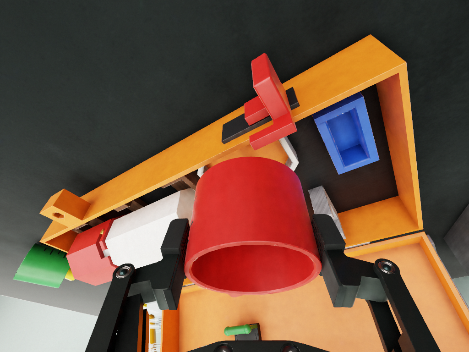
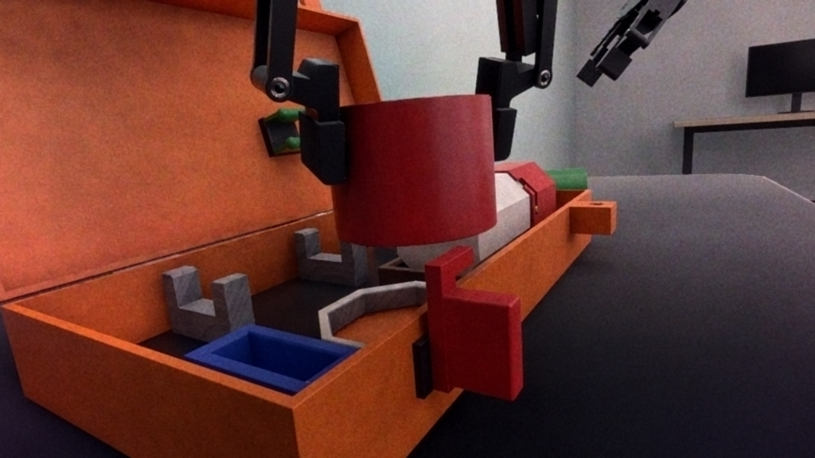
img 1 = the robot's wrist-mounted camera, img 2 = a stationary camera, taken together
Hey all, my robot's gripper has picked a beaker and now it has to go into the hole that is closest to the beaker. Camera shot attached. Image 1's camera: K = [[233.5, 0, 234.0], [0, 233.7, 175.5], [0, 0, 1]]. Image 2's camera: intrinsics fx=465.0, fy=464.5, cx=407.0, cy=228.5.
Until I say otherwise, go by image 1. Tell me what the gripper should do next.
Move the beaker 16.5 mm farther from the camera. Then guide it straight in.
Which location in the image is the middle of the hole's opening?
[246, 169]
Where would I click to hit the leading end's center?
[248, 194]
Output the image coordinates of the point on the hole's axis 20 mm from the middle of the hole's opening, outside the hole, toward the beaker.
[247, 191]
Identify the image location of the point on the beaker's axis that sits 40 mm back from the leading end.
[251, 269]
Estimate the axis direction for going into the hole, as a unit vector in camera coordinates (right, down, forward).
[0.01, -0.72, 0.69]
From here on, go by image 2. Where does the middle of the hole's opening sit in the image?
[403, 310]
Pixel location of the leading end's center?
[416, 226]
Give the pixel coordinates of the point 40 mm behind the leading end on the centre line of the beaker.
[406, 110]
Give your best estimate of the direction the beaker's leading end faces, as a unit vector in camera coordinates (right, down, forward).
[0.09, 0.97, 0.21]
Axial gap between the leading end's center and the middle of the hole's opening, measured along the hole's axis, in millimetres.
36.5 mm
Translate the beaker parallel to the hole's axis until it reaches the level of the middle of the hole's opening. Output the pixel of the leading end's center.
[423, 323]
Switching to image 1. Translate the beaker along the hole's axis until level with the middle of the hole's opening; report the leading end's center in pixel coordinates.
[246, 150]
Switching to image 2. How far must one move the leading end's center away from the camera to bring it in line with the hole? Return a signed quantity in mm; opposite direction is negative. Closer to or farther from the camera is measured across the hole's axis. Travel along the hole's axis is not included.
+14.8
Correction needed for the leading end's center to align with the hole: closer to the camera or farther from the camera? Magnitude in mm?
farther, 14.8 mm
